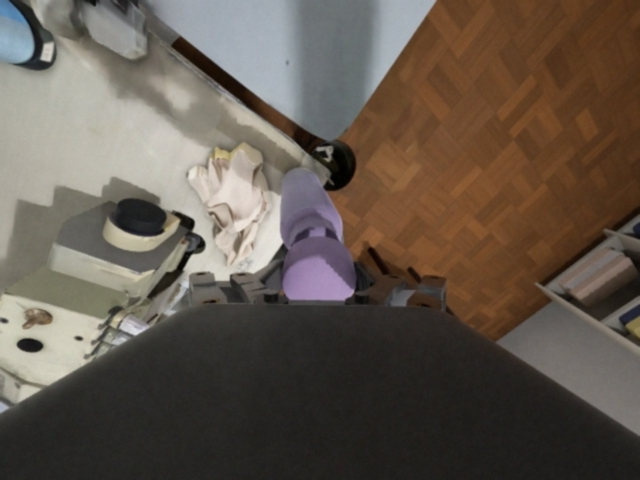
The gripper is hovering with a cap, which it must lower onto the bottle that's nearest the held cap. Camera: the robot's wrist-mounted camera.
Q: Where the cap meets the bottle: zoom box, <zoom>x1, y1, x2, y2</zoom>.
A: <zoom>250, 200, 370, 320</zoom>
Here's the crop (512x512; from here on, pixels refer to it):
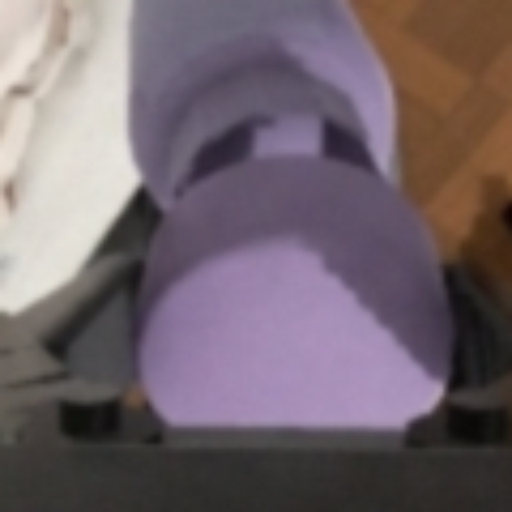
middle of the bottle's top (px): x=284, y=210
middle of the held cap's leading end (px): x=292, y=273
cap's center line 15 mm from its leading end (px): x=292, y=326
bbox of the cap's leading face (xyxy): [148, 150, 436, 378]
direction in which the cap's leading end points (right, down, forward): [0.00, -0.53, 0.85]
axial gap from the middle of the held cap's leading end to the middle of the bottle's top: 28 mm
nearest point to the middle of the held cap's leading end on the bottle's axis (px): x=303, y=283
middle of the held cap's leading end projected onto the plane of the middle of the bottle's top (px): x=275, y=201

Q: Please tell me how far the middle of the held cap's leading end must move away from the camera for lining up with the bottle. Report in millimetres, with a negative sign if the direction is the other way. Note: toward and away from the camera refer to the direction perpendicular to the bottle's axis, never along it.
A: 3

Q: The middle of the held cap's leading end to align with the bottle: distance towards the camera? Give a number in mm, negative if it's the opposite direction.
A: -3

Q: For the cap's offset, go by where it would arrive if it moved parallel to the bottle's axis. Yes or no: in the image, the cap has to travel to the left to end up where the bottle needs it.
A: No

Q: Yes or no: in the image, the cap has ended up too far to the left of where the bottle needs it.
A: Yes

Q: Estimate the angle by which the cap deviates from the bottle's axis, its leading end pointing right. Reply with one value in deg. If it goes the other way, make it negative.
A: 9

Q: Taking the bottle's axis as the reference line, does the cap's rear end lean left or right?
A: left
